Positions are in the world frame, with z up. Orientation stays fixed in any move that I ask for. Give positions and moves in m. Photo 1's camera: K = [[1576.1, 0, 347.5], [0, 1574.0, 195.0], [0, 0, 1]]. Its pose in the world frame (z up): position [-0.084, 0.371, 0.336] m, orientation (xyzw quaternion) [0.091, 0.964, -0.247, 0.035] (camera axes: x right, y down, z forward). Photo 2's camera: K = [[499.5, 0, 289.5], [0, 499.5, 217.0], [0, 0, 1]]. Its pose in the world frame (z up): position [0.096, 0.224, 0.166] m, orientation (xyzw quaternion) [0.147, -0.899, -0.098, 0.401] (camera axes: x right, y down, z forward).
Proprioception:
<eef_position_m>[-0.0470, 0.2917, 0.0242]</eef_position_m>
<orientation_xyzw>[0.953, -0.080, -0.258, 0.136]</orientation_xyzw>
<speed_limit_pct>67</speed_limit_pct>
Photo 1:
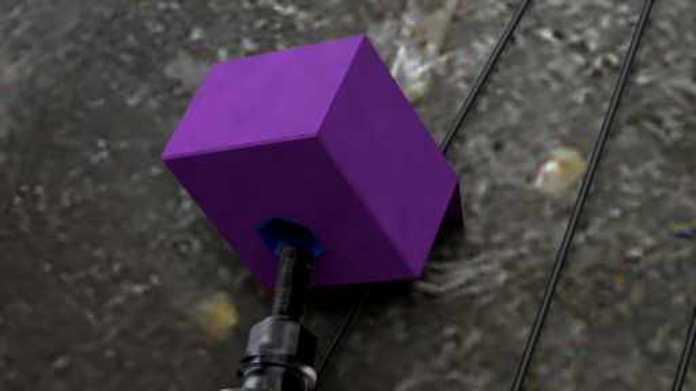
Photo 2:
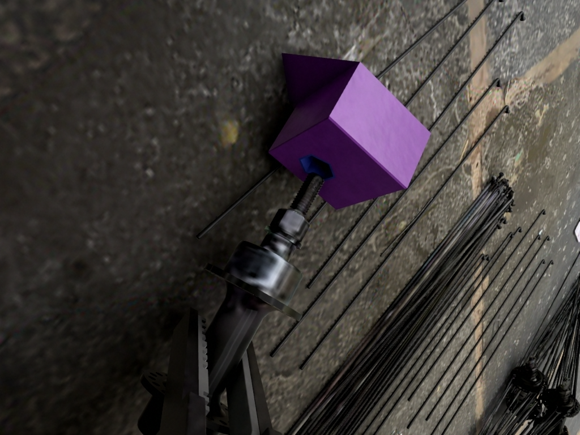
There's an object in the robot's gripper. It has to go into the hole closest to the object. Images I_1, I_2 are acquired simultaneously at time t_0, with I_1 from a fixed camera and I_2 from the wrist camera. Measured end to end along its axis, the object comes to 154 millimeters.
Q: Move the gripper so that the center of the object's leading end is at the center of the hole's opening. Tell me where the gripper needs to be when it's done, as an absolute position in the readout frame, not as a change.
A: [-0.0457, 0.2887, 0.0237]
